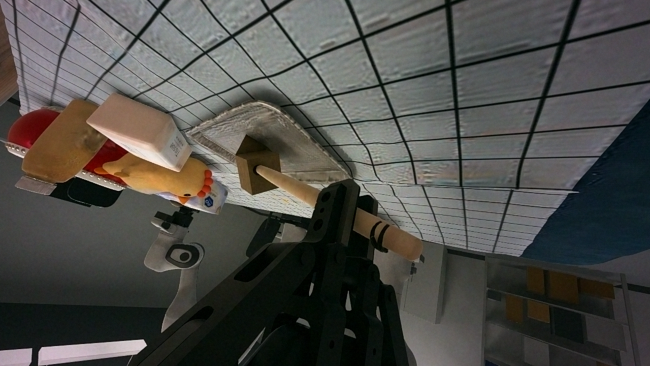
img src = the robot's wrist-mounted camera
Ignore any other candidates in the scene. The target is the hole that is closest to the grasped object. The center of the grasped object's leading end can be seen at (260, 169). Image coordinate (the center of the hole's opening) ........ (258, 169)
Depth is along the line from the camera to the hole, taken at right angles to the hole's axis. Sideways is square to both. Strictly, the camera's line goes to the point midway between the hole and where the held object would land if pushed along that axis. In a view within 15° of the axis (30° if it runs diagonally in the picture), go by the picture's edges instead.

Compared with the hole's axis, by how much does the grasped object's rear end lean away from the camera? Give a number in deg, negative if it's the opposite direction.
-9
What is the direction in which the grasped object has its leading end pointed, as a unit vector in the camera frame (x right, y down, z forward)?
[-0.52, -0.19, 0.83]
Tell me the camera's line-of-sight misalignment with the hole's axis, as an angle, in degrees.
26
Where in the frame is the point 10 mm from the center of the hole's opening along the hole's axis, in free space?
(261, 171)
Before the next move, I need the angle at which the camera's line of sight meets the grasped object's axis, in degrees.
17
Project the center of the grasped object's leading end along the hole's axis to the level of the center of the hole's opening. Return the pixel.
(259, 168)
